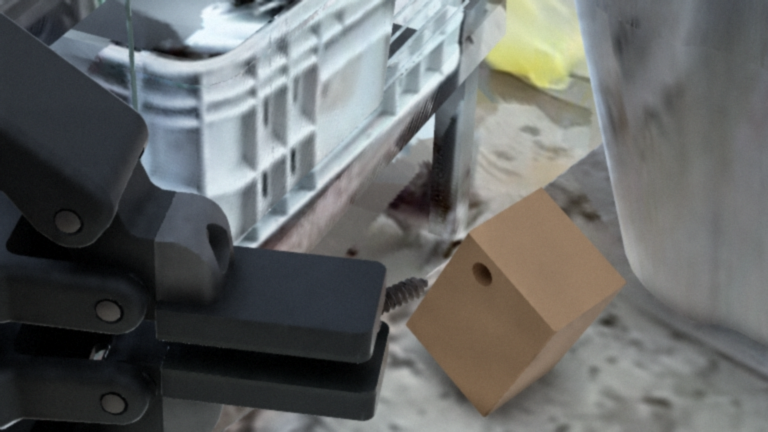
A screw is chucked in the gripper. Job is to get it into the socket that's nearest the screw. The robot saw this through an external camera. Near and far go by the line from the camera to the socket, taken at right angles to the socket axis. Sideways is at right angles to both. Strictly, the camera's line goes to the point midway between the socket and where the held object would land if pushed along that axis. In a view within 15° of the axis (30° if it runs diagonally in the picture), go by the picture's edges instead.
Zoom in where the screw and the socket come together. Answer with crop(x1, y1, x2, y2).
crop(340, 120, 580, 360)
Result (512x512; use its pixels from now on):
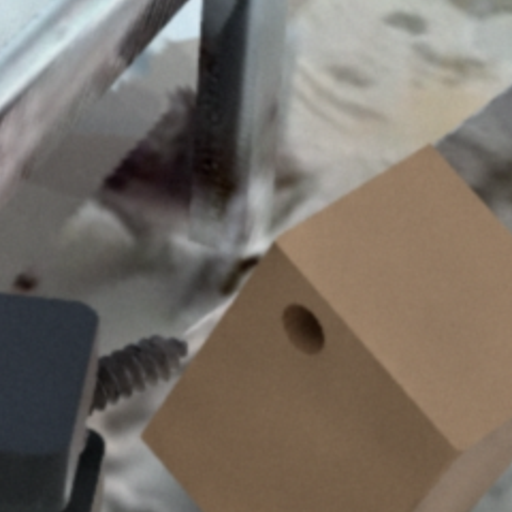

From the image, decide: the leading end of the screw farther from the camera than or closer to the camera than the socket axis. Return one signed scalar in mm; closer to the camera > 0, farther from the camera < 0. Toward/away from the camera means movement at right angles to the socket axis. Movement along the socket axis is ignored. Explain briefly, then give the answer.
Leading end at [184, 346], socket at [303, 329]
Gap along the axis ≈ 18.8 mm
Pushed straight in, it lands at [328, 256]
Its miss has a component of 60.2 px closer to the camera
Scale that way ≈ 6.74 px/mm
Offset = 60.2 / 6.74 = 8.9 mm
=> 8.9

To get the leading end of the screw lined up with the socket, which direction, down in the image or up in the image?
down

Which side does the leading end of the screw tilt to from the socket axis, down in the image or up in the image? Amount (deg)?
down, 7°

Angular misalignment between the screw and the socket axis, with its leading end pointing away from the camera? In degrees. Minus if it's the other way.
-4

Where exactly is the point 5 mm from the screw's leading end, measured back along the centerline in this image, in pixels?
[139, 366]

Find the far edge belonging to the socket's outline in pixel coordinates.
[288, 338]

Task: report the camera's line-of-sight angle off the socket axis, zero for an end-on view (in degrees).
53°
